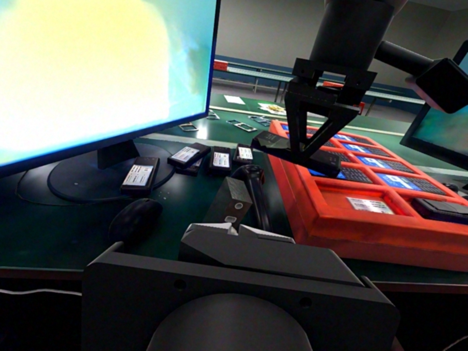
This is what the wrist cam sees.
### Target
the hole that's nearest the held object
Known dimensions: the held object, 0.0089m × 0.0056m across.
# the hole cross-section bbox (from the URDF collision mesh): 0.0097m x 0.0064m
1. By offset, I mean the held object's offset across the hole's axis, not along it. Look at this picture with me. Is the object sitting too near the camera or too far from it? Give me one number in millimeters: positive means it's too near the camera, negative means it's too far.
+6.3 mm
